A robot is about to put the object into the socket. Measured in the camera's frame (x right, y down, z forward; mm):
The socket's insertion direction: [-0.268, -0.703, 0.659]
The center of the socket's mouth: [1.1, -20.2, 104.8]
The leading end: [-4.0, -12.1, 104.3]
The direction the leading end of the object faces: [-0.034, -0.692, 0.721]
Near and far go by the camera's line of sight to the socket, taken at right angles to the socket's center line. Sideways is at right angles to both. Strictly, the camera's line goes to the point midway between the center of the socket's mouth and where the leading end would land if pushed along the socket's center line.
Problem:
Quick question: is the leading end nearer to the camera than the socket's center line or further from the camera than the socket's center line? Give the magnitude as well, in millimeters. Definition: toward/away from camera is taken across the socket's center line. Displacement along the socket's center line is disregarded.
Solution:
further, 3 mm
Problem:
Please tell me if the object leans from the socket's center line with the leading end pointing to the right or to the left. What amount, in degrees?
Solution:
right, 12°
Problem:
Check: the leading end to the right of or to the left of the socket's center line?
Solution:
left
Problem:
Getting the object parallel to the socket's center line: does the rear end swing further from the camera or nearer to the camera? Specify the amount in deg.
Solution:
further, 7°
